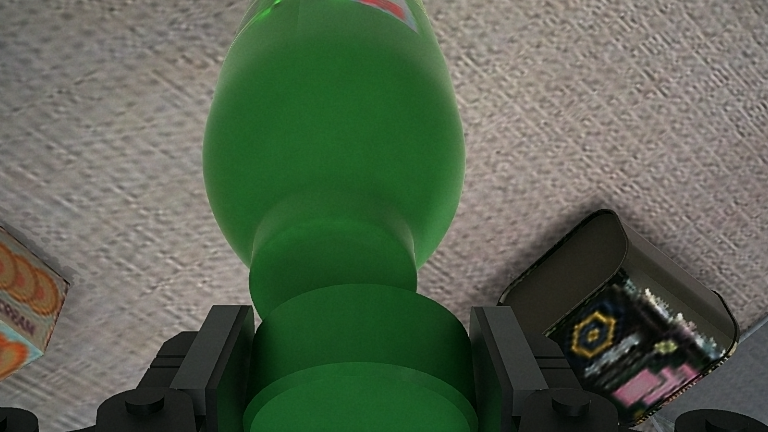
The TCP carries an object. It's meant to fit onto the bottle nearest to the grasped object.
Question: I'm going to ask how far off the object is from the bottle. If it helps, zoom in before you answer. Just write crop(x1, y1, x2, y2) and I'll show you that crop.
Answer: crop(120, 22, 530, 432)
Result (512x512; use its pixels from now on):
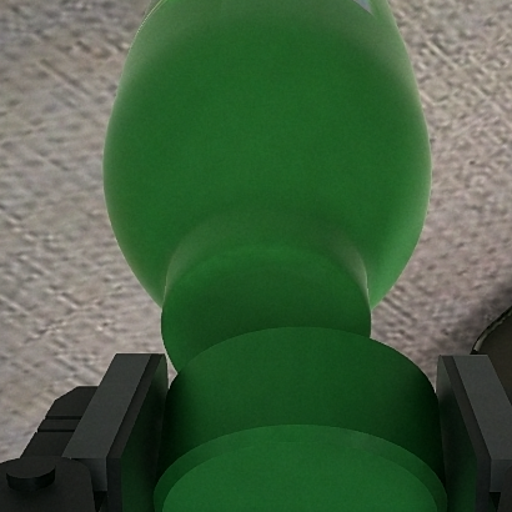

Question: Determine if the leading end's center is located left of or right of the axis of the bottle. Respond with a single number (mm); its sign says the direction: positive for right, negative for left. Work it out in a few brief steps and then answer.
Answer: Leading end at (302,417), bottle at (266,338)
Gap along the axis ≈ 18.5 mm
Pushed straight on, it lands at (300,338)
Its miss has a component of 33.6 px right
Scale that way ≈ 6.26 px/mm
Offset = 33.6 / 6.26 = 5.4 mm
Answer: 5.4

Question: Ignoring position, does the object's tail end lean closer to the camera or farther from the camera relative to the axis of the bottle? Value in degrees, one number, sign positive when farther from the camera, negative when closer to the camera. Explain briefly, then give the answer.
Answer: Leading end at (302,417)
10 mm back along its center line: (301,475)
If it were straight, that would be at (303,467)
The difference has a component of 9.5 px farther from the camera
At about 5.17 px/mm, that's 9.5 / 5.17 = 1.8 mm
Its tail end leans asin(1.8 / 10) = 10° that way, so its leading end points closer to the camera
Answer: 10

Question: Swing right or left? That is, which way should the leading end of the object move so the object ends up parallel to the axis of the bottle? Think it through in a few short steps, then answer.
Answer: Leading end at (302,417)
10 mm back along its center line: (301,475)
If it were straight, that would be at (303,467)
The difference has a component of 2.2 px left
At about 7.2 px/mm, that's 2.2 / 7.2 = 0.3 mm
Its tail end leans asin(0.3 / 10) = 2° that way, so its leading end points right
Answer: Left

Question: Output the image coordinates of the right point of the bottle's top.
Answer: (370,337)

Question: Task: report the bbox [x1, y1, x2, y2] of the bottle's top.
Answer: [162, 252, 369, 415]

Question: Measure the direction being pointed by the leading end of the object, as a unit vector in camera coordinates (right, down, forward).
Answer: [0.00, -0.70, 0.72]

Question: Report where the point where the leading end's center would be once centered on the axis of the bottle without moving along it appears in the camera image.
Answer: (265,417)
